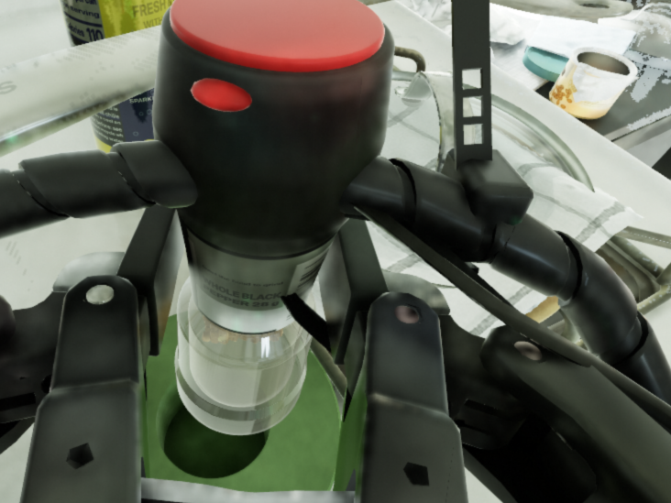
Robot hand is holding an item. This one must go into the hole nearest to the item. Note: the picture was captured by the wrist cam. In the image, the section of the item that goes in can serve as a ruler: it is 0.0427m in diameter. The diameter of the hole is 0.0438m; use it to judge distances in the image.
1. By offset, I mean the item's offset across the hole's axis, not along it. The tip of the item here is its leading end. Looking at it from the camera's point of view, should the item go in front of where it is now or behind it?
front
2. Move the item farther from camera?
No
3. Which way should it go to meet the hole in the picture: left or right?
Left
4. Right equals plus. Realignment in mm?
-9 mm
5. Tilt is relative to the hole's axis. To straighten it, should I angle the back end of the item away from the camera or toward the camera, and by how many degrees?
Toward the camera, 3.8 degrees
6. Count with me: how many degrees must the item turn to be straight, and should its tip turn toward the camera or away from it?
3.8 degrees, away from the camera.
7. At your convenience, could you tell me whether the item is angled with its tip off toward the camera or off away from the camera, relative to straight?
Toward
